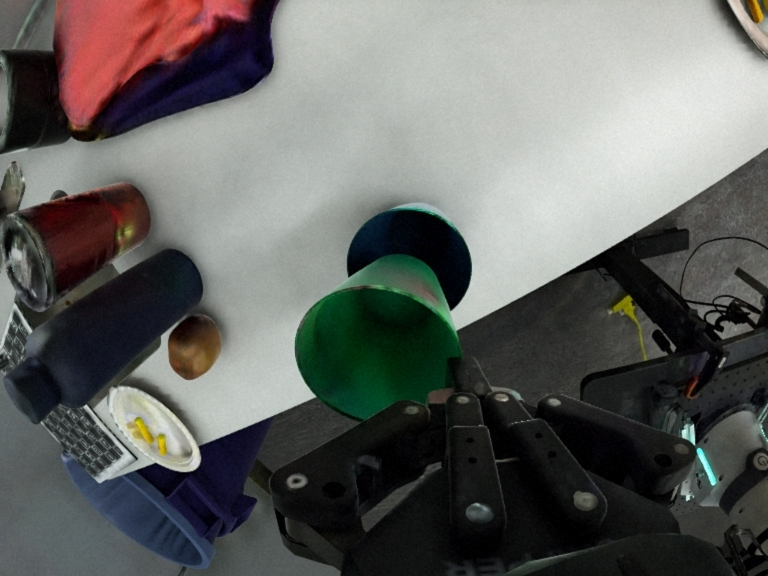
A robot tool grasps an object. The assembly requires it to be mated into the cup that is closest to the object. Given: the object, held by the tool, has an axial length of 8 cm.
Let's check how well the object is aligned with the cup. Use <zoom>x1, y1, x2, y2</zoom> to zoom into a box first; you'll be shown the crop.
<zoom>320, 150, 610, 440</zoom>
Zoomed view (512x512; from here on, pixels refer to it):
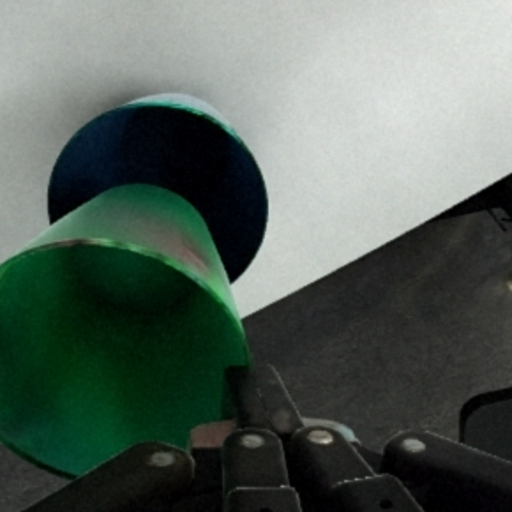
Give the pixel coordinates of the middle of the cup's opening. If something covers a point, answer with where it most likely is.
(156, 211)
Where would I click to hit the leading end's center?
(140, 251)
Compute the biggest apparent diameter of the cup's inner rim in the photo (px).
216 px
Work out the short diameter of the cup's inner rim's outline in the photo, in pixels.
198 px
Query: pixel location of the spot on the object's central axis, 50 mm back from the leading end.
(119, 322)
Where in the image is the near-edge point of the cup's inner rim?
(183, 109)
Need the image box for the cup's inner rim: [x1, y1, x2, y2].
[51, 105, 265, 305]
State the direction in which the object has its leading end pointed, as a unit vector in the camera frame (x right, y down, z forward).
[0.16, -0.41, 0.90]
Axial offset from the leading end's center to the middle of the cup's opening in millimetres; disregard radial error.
0.8 mm
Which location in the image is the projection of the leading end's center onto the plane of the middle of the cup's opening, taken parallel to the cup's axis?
(141, 250)
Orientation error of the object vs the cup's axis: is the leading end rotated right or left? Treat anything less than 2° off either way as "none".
none
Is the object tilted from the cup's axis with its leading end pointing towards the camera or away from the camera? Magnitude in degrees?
Away, 0.7°
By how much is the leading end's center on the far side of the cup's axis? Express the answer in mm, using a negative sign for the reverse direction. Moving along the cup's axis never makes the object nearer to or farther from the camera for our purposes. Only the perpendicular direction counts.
+16.3
